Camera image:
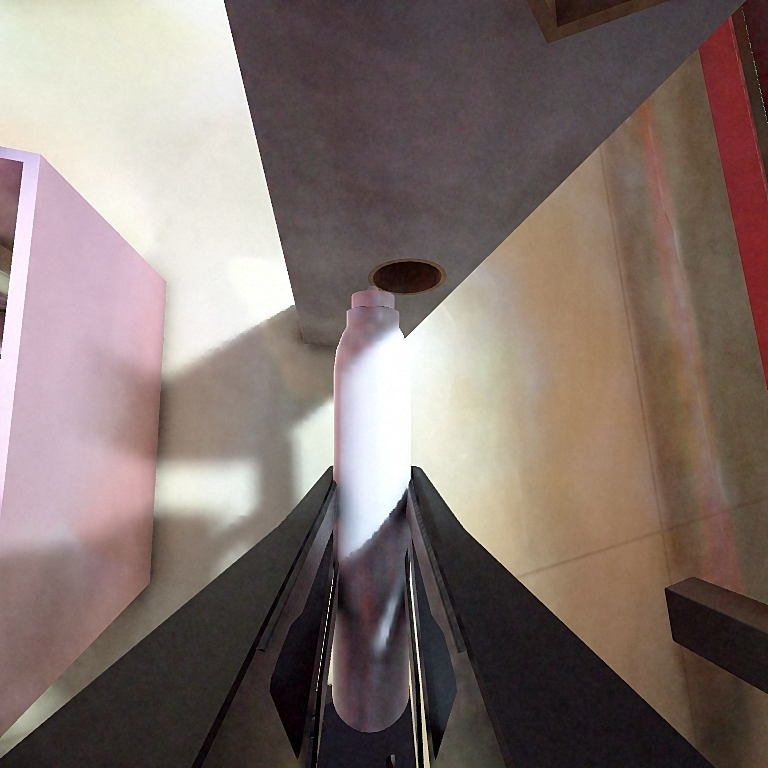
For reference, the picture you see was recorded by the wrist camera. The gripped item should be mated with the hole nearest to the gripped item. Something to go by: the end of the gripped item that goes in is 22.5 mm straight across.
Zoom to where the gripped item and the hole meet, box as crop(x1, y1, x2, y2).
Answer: crop(140, 120, 610, 590)
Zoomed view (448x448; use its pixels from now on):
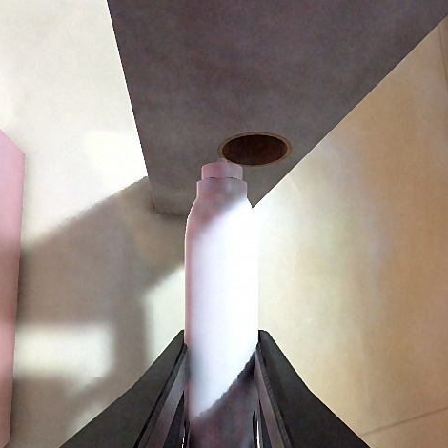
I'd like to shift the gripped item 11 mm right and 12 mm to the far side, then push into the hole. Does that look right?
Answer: Not yet. Swing the gripped item's tail end 7° to the near side, pivoting on its leading end. Then make that move, and slide it straight in.
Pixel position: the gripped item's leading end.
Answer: [222, 158]
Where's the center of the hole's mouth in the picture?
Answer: [254, 151]
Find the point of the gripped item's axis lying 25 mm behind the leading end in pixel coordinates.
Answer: [221, 238]
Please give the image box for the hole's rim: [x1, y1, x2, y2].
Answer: [222, 134, 287, 165]
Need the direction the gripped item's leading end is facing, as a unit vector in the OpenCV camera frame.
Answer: [0.01, -1.00, -0.01]
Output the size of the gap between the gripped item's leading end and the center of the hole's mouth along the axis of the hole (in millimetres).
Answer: 8 mm
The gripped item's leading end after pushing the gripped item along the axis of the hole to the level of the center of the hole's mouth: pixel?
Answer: [222, 134]
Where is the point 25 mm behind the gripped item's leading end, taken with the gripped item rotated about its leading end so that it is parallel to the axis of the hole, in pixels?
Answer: [222, 236]
